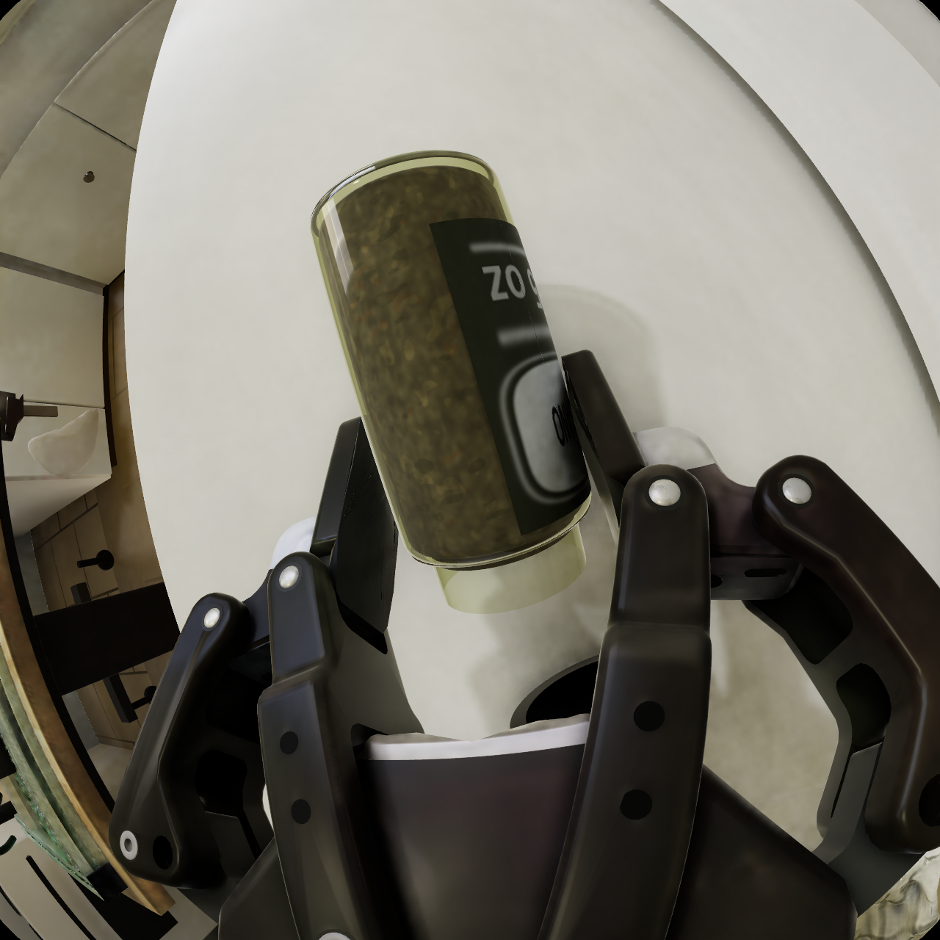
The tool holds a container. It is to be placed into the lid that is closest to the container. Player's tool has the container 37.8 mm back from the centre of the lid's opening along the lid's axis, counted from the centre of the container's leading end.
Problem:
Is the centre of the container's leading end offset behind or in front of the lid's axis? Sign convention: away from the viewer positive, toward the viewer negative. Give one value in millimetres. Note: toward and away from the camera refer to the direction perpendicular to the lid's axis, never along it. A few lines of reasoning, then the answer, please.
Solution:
Leading end at (513, 573), lid at (588, 692)
Gap along the axis ≈ 37.8 mm
Pushed straight in, it lands at (575, 704)
Its miss has a component of 5.2 px toward the viewer
Scale that way ≈ 1.71 px/mm
Offset = 5.2 / 1.71 = 3.0 mm
So: -3.0

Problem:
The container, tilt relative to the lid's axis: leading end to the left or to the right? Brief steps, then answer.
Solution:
Leading end at (513, 573)
50 mm back along its center line: (451, 363)
If it were straight, that would be at (424, 385)
The difference has a component of 32.5 px to the right
At about 4.37 px/mm, that's 32.5 / 4.37 = 7.4 mm
Its back end leans asin(7.4 / 50) = 9° that way, so its leading end points to the left
So: left

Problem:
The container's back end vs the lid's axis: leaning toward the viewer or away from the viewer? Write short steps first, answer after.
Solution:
If it were straight, the container would be seen about 81° from end-on
It's seen about 66° from end-on
Its back end leans 81 - 66 = 15° toward the viewer, so its leading end points away from the viewer
So: toward

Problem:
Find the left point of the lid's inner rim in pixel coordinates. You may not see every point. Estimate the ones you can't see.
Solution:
(525, 720)

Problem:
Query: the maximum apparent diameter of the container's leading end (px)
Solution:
148 px

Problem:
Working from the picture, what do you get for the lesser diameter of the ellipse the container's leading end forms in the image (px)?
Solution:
61 px

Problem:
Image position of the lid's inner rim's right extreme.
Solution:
(649, 661)

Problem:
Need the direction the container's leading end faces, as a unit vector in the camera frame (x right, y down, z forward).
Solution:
[0.28, 0.94, 0.17]

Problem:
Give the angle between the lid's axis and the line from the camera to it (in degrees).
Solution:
63°
